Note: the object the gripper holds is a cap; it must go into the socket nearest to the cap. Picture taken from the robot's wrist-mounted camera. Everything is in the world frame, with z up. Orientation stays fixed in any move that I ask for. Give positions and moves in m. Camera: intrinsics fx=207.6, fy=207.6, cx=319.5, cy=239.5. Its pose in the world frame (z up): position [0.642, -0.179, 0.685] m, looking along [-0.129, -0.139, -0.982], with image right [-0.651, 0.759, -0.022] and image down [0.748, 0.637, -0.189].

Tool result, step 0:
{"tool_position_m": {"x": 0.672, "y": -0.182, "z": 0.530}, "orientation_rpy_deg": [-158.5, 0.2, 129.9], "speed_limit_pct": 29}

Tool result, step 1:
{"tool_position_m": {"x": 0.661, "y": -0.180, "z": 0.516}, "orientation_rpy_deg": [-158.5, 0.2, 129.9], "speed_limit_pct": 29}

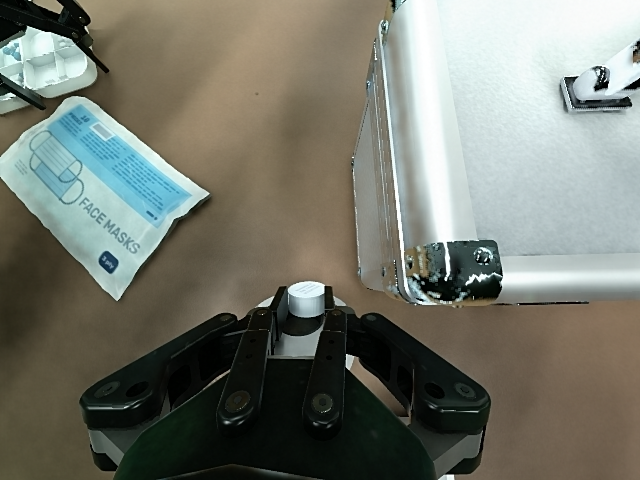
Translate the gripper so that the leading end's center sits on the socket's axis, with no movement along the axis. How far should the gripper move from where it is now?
{"x": 0.005, "y": -0.004, "z": 0.002}
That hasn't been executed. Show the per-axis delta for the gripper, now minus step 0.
{"x": -0.011, "y": 0.002, "z": -0.014}
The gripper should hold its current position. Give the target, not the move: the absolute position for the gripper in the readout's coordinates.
{"x": 0.661, "y": -0.180, "z": 0.516}
